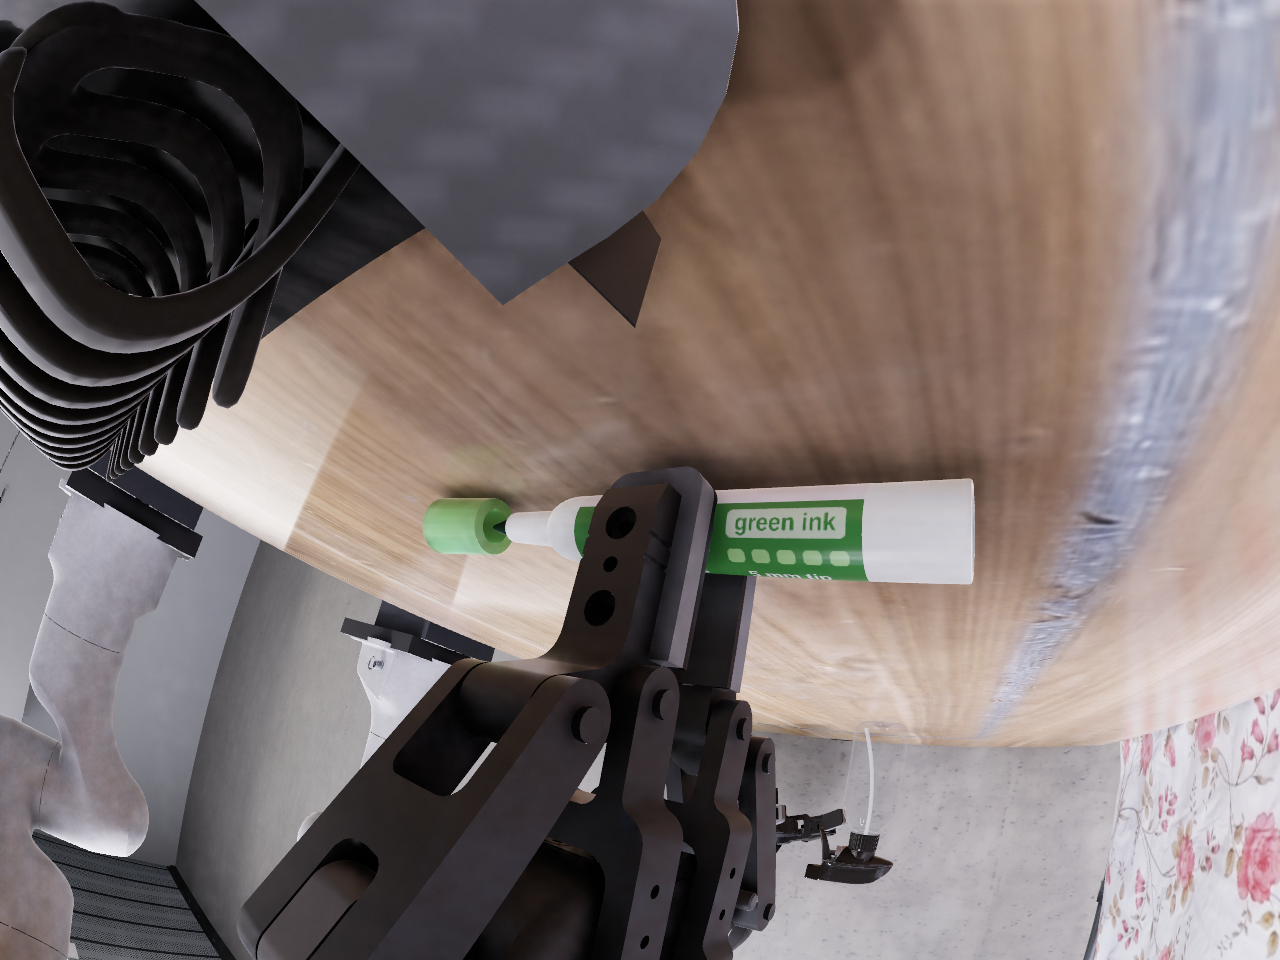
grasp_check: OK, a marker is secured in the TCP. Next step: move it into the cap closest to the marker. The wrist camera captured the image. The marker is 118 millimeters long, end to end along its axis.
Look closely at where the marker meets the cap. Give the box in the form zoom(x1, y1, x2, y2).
zoom(460, 460, 590, 590)
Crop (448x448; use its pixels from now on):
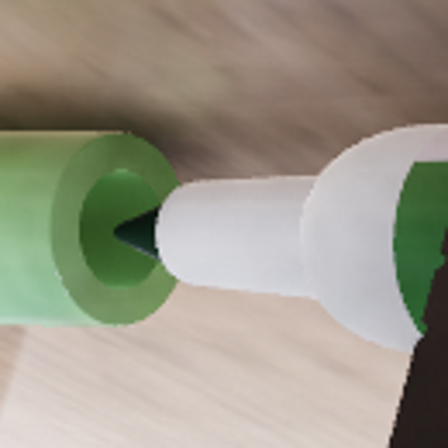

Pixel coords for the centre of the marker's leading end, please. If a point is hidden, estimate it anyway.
[127, 231]

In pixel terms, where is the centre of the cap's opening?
[122, 229]

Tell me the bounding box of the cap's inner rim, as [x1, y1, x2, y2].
[78, 170, 164, 289]

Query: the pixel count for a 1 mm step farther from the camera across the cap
8.9

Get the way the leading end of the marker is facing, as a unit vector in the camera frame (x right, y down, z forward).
[-0.82, 0.04, 0.57]

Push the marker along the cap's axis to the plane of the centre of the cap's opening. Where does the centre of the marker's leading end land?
[118, 231]

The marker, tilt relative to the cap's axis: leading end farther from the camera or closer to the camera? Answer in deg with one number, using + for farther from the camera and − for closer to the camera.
3

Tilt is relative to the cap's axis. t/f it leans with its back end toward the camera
true

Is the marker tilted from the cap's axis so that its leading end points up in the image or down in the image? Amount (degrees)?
1 degree up

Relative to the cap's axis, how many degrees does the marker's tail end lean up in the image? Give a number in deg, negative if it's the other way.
-1

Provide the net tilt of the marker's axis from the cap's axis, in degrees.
4
